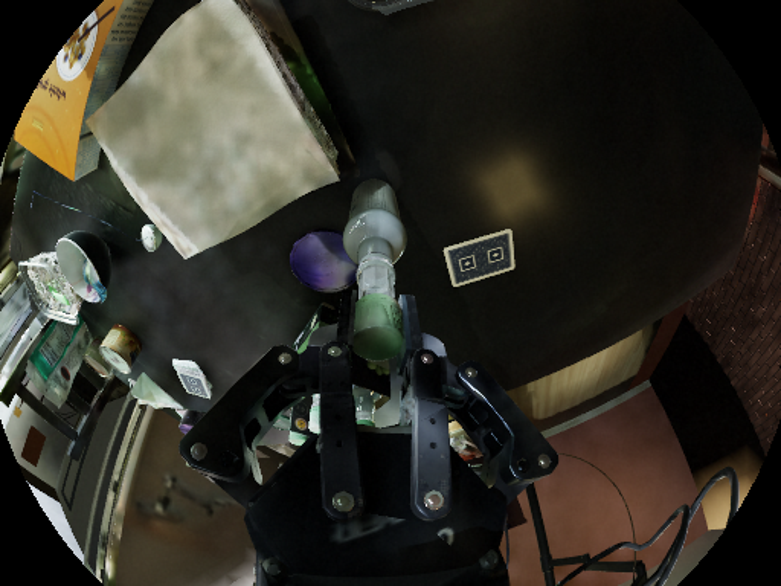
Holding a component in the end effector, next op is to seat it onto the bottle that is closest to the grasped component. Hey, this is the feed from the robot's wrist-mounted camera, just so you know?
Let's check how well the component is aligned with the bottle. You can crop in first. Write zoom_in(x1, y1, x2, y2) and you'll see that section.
zoom_in(300, 230, 460, 390)
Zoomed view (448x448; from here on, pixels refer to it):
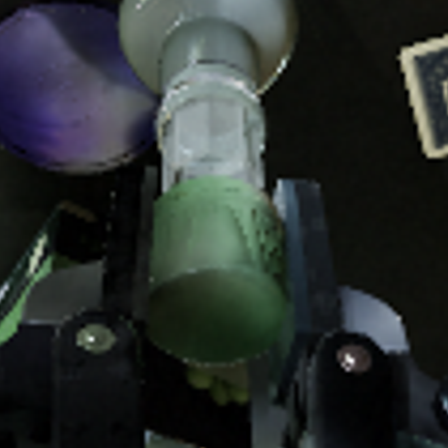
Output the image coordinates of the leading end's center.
[214, 227]
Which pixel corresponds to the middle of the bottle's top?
[212, 189]
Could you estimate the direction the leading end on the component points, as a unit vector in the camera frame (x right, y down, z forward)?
[-0.05, -0.63, 0.78]
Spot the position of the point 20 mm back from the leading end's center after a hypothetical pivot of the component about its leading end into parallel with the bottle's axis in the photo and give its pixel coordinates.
[216, 310]
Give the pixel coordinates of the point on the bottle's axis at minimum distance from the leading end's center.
[214, 242]
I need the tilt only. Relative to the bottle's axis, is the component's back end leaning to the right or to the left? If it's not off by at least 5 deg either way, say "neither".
neither
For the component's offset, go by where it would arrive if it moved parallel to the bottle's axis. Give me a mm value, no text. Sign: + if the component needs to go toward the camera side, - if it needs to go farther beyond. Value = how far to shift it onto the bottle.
-3.8
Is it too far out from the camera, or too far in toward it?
Too far in toward the camera, 3.8 mm.
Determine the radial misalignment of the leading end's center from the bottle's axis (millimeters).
3.8 mm
